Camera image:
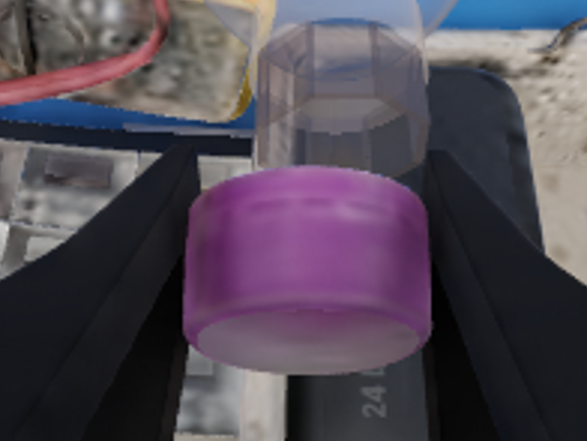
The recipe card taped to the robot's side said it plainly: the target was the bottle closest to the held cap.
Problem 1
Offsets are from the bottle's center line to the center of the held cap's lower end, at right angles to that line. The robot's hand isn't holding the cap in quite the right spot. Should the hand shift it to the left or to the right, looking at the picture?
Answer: It should shift it to the right.
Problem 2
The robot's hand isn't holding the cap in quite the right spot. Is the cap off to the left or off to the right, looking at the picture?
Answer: It's off to the left.
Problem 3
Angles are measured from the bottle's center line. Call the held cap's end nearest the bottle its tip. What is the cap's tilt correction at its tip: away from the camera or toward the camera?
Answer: The tip needs 5° away from the camera.
